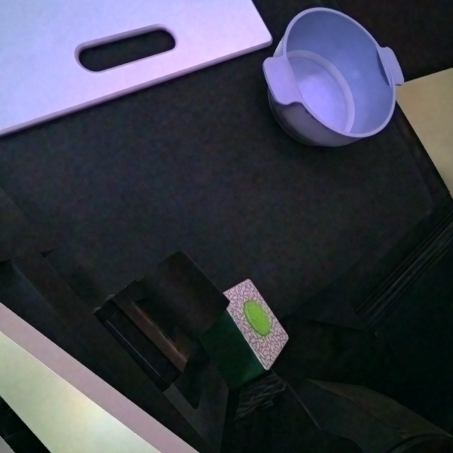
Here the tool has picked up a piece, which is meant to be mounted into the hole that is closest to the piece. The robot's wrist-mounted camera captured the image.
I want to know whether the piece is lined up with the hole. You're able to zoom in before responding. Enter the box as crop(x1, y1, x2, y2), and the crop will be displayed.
crop(70, 243, 280, 453)
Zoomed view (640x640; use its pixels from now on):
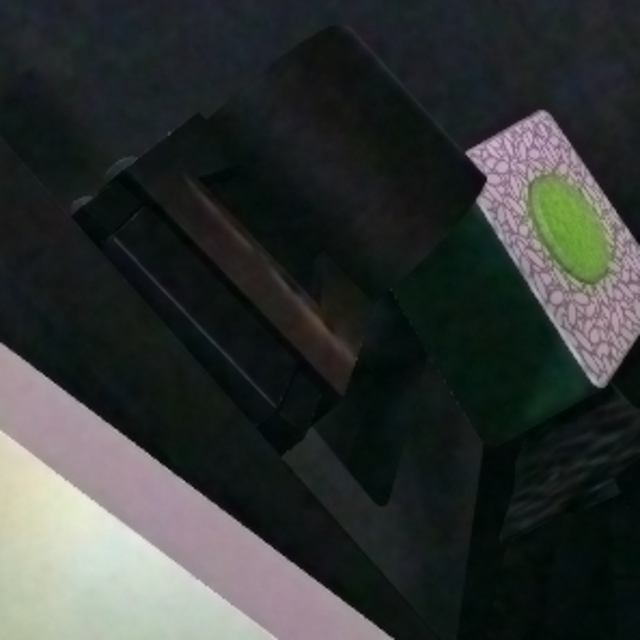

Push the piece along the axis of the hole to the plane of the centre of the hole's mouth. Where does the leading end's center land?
(356, 360)

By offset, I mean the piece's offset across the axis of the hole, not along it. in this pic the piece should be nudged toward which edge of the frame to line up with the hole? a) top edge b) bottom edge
a

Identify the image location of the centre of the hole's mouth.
(340, 330)

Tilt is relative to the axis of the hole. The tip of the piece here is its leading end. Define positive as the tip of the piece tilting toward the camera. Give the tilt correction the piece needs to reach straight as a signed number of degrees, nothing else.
11.0

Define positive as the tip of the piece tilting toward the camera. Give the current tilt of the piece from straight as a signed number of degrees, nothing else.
-11.0

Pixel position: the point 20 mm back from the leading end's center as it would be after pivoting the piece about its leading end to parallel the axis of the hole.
(573, 231)

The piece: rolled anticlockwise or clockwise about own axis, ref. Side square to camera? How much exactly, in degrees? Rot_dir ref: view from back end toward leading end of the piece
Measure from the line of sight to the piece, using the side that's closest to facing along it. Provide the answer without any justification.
anticlockwise, 5.2 degrees

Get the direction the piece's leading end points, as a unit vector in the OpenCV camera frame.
[-0.71, 0.60, 0.37]

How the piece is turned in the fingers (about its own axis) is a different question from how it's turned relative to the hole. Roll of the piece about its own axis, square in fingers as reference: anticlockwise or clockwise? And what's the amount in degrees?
clockwise, 15.9 degrees

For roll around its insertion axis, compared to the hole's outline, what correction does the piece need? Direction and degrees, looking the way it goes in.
Counterclockwise 18.4°

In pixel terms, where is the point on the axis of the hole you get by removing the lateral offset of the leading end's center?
(456, 260)
